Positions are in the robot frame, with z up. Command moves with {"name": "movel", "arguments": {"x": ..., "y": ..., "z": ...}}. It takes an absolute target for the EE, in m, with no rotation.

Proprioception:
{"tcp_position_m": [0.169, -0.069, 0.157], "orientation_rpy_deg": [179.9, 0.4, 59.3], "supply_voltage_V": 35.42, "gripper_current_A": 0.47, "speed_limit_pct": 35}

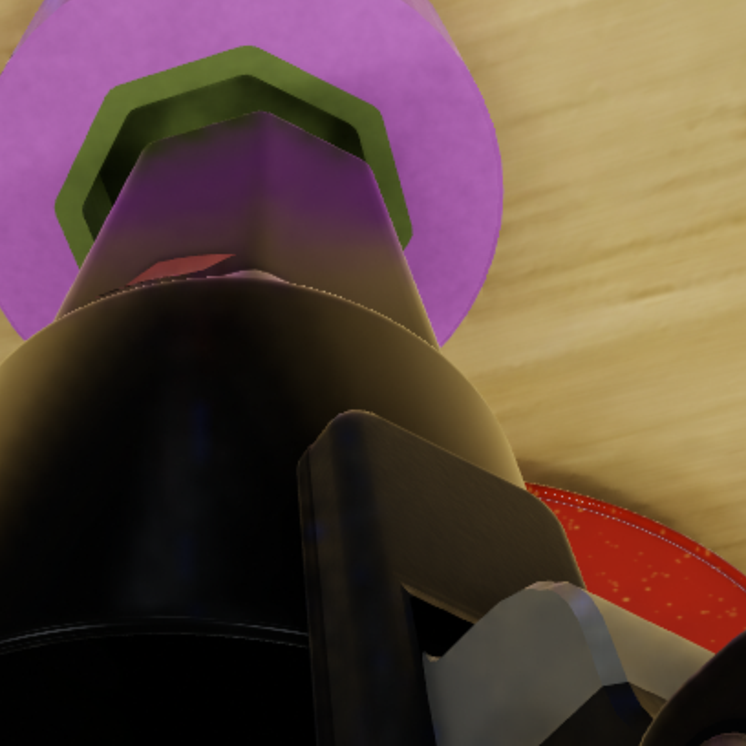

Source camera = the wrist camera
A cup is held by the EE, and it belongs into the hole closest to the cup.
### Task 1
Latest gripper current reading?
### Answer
0.47 A

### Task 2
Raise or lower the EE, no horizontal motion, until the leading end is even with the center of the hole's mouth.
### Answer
{"name": "movel", "arguments": {"x": 0.169, "y": -0.069, "z": 0.141}}
